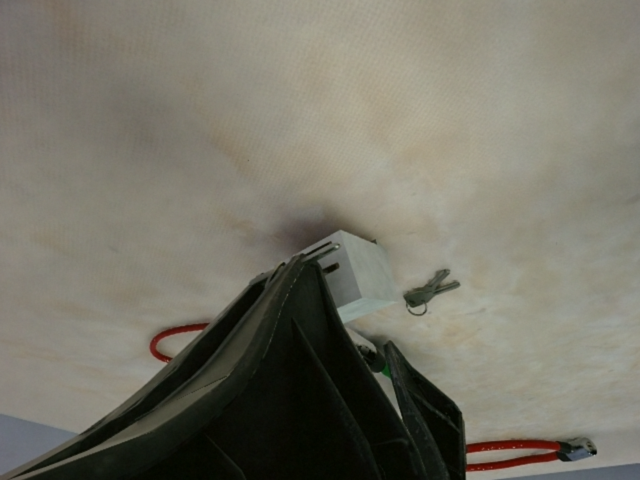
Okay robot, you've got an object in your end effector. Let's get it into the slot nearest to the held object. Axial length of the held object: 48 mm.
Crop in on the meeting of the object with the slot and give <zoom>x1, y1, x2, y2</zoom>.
<zoom>220, 180, 370, 330</zoom>
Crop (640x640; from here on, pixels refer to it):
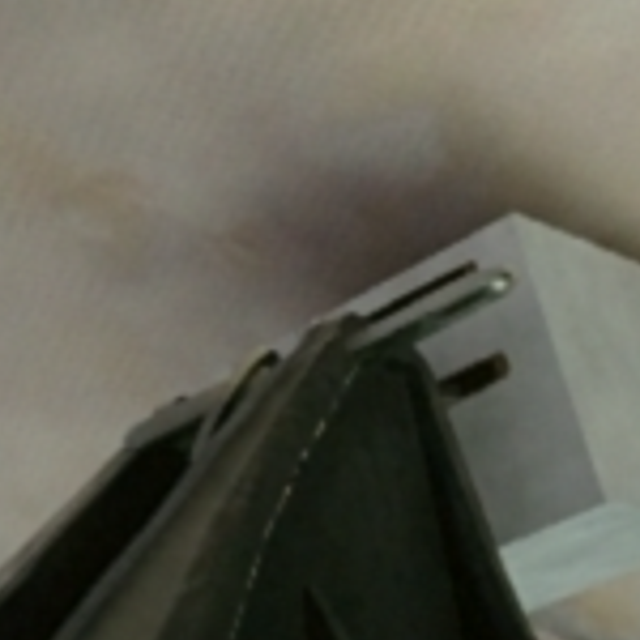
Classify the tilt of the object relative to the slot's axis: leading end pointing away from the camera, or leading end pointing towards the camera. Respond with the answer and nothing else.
Away
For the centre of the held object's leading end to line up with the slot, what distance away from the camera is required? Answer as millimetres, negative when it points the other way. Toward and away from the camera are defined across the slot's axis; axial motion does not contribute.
3.0
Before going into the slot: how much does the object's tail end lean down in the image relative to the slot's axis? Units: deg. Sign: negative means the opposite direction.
5
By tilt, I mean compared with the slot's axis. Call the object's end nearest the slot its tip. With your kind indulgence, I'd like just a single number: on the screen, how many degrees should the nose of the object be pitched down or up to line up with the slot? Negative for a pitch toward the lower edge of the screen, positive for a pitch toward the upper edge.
-5°
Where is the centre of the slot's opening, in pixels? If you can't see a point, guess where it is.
(432, 398)
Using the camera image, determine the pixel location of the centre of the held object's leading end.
(448, 401)
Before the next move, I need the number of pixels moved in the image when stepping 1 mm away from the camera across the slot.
7.2
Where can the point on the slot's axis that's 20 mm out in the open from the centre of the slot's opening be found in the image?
(326, 378)
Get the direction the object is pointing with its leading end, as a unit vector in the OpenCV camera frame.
[0.52, 0.09, 0.85]
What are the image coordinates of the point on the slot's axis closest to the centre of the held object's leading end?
(427, 398)
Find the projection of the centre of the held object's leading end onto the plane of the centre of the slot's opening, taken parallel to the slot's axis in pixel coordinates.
(453, 402)
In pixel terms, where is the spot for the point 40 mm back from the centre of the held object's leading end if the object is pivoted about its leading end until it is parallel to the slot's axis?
(211, 355)
